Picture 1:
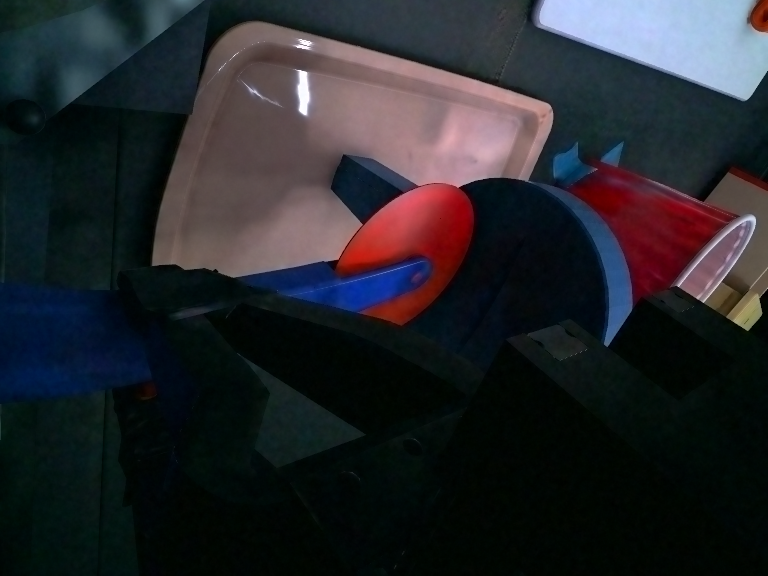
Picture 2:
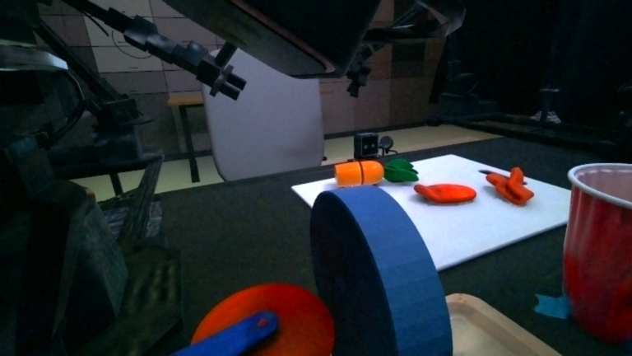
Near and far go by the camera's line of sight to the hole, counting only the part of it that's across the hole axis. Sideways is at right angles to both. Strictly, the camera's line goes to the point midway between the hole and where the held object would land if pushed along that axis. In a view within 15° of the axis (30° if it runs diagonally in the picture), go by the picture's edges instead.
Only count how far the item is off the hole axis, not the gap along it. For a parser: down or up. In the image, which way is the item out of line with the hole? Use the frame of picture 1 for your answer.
up

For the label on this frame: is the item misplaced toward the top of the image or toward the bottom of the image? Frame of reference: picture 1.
Top

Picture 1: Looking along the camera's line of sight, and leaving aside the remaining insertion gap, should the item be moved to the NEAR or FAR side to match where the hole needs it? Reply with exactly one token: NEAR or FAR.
NEAR

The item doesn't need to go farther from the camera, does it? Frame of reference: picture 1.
No, it doesn't.

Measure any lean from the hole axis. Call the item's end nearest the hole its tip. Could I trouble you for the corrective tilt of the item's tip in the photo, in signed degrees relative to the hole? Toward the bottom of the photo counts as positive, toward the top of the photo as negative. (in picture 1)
+5°

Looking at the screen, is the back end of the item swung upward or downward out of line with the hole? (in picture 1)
downward

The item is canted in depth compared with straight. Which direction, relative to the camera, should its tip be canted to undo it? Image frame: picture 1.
Away from the camera

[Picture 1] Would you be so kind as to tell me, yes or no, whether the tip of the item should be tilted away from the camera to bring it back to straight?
Yes
